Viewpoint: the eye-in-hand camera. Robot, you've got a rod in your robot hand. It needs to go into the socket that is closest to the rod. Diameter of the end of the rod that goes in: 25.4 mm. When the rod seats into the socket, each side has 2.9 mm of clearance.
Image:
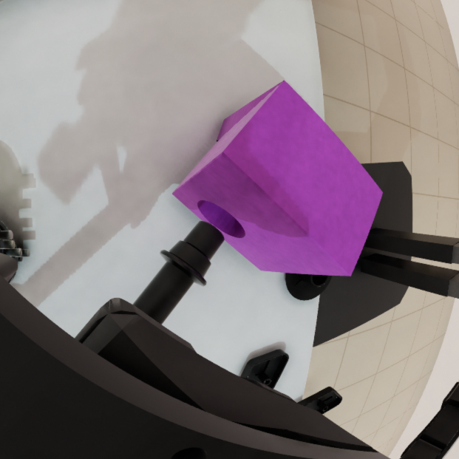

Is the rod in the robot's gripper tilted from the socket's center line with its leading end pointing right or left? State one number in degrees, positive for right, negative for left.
0
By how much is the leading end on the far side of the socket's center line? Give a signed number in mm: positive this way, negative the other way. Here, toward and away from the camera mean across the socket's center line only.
-17
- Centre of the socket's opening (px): (220, 219)
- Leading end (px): (211, 230)
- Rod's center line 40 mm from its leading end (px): (159, 298)
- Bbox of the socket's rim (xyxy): [197, 200, 245, 238]
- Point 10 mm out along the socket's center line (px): (210, 234)
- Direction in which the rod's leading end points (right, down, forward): [0.57, -0.70, 0.42]
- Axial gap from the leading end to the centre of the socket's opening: 13 mm
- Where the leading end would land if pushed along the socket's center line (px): (226, 210)
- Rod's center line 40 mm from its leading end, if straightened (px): (159, 298)
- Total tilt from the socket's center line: 0 degrees
